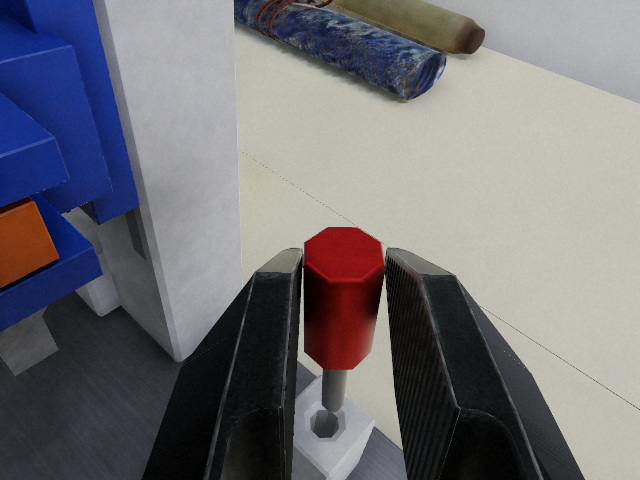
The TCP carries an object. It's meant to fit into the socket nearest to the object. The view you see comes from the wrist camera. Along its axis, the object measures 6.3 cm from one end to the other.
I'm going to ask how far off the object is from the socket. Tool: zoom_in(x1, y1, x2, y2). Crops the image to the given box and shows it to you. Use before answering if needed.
zoom_in(230, 290, 420, 480)
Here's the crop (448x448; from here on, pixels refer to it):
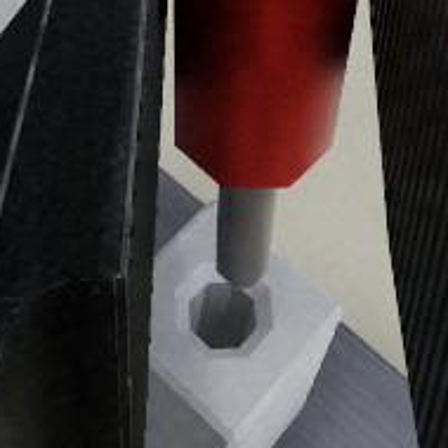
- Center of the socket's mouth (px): [224, 308]
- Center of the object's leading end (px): [240, 280]
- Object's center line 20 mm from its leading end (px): [246, 193]
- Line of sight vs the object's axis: 26°
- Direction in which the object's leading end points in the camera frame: [-0.02, 0.72, 0.69]
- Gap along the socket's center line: 18 mm
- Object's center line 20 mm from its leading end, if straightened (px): [262, 195]
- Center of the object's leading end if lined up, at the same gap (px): [239, 245]
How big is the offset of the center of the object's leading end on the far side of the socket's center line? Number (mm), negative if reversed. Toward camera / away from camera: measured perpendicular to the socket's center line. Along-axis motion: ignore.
-4
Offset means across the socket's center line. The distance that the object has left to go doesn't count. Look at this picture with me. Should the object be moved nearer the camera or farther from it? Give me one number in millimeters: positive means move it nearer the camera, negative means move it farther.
-4 mm
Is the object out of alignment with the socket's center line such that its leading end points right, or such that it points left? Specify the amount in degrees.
5° right
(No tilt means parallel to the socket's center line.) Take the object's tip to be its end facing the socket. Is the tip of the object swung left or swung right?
It's swung right.
